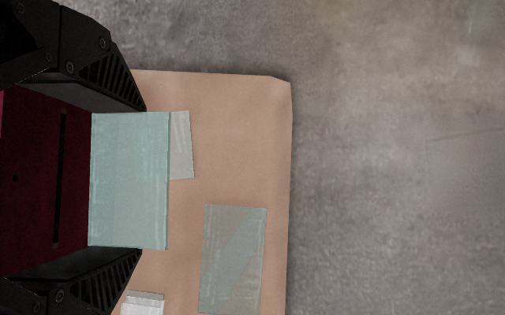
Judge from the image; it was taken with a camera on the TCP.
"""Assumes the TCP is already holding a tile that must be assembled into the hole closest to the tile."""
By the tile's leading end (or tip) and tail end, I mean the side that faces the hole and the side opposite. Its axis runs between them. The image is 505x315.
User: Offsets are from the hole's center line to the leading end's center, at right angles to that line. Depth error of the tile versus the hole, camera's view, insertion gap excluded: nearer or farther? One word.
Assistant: nearer

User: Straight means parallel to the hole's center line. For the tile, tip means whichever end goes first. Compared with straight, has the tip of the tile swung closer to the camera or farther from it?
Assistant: farther

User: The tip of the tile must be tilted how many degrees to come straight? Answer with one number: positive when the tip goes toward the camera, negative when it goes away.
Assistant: +6°
